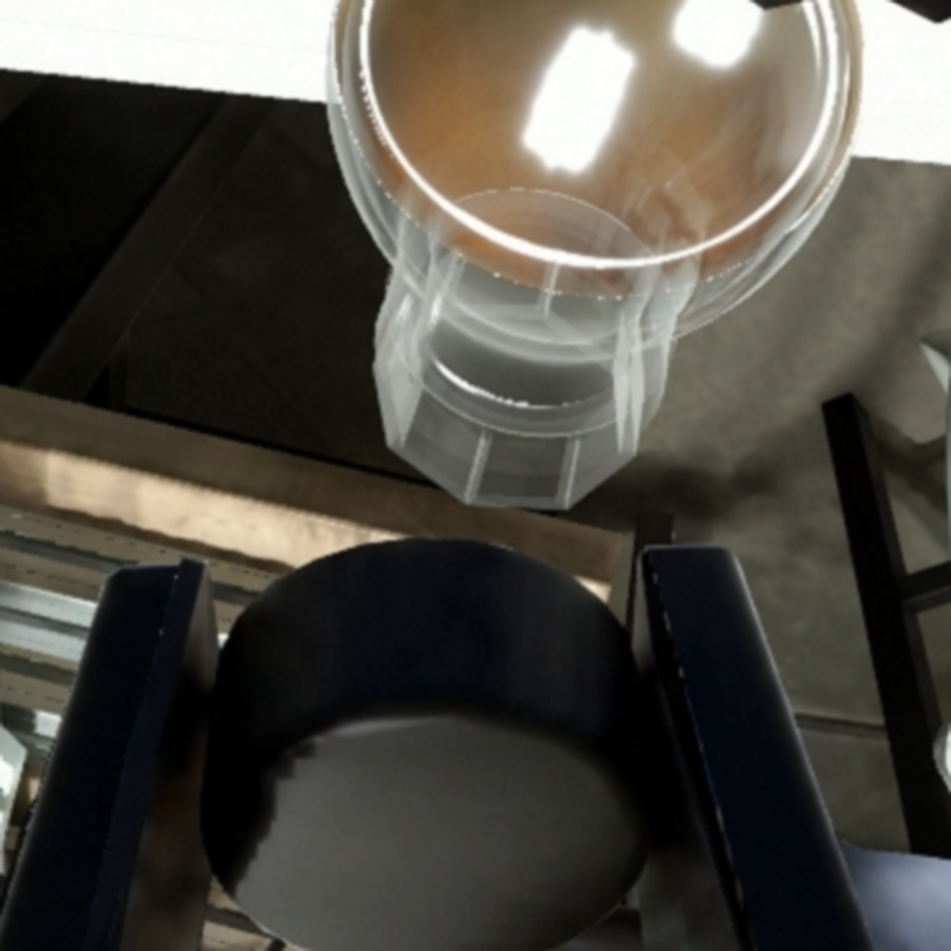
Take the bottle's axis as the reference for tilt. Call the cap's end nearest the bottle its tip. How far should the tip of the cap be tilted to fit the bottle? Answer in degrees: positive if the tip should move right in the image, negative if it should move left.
+11°
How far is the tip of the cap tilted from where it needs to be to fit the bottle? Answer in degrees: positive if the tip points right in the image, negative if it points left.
-11°
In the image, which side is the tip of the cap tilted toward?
Left
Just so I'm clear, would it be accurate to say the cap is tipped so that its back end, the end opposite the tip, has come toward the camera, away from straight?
Yes
